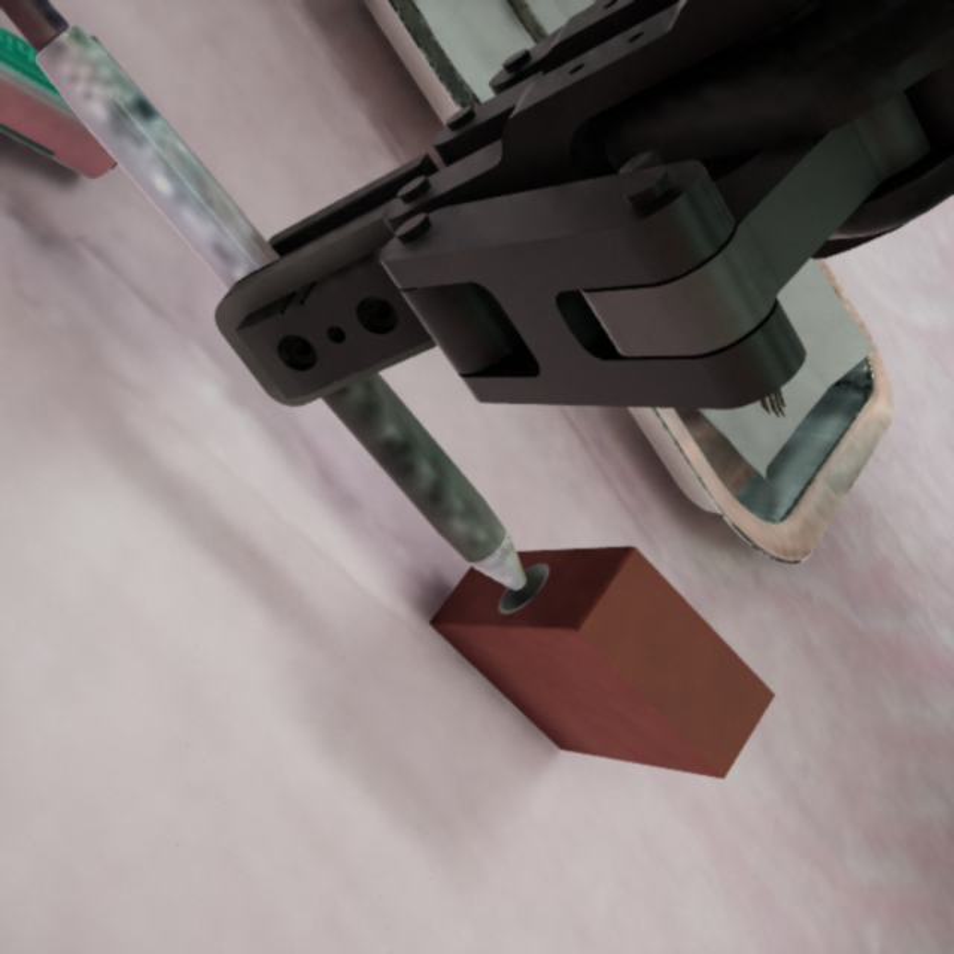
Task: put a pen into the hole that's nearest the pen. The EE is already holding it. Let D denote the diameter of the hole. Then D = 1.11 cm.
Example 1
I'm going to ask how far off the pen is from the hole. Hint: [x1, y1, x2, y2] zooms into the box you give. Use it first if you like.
[390, 440, 620, 670]
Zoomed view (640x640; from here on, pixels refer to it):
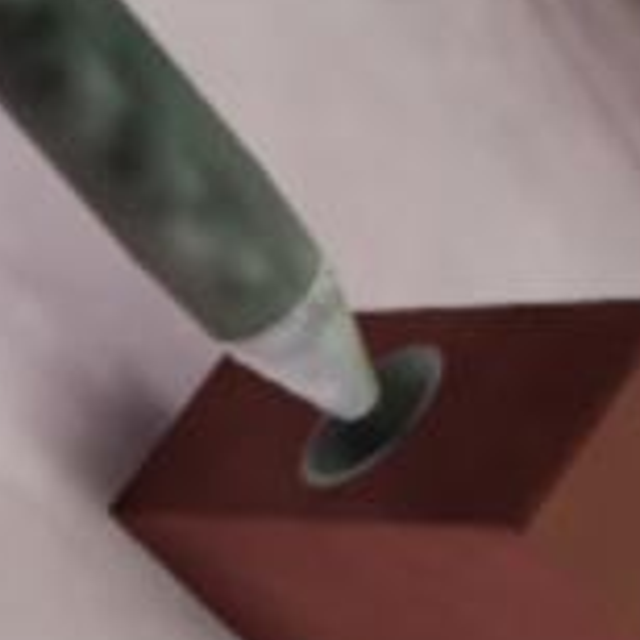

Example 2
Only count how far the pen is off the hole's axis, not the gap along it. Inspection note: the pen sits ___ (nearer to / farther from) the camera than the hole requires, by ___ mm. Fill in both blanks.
Nearer to, 6.1 mm

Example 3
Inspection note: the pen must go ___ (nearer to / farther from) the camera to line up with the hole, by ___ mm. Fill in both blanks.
Farther from, 6.1 mm

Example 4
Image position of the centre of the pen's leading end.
(363, 406)

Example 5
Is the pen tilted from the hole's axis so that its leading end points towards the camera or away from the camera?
Away

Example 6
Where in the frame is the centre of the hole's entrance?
(370, 414)

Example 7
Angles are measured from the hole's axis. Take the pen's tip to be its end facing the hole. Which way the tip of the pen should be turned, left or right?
It should be turned to the right.

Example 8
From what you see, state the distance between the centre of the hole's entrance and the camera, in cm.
26.7 cm

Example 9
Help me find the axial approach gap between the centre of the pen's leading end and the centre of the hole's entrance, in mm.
3.4

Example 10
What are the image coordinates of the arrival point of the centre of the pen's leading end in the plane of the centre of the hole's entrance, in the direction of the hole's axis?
(397, 440)

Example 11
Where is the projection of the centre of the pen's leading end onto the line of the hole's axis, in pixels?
(337, 381)

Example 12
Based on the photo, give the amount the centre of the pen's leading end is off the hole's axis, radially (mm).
6.1
